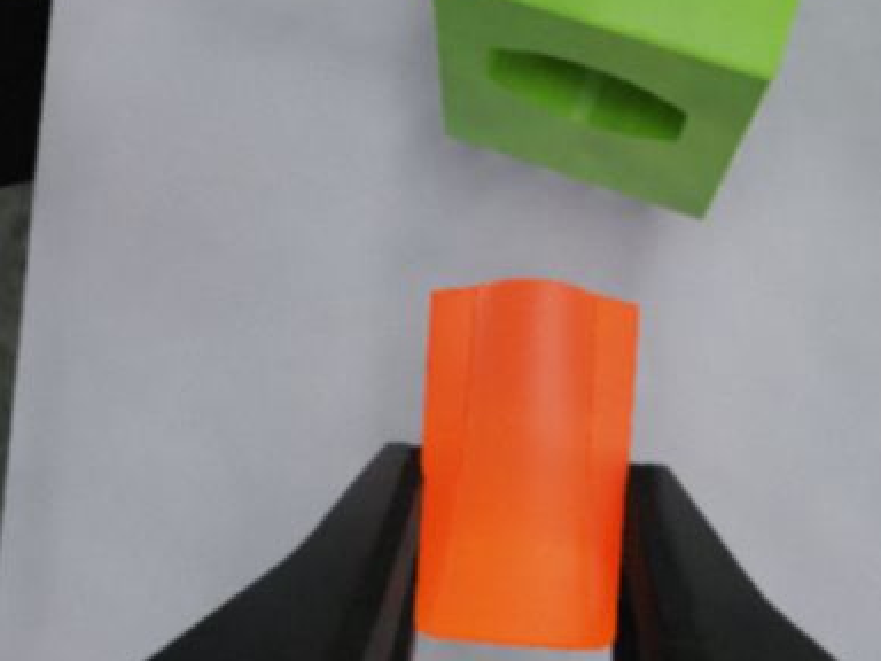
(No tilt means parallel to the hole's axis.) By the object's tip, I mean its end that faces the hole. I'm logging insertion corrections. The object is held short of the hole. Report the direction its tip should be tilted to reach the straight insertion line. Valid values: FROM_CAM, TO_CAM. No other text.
FROM_CAM
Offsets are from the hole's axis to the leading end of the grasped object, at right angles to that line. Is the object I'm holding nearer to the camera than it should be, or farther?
It's nearer than it should be.
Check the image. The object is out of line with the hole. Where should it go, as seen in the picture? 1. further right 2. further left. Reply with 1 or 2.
2
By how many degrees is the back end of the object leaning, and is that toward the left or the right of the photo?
16°, toward the right.
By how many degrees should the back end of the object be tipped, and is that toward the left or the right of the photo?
16°, toward the left.
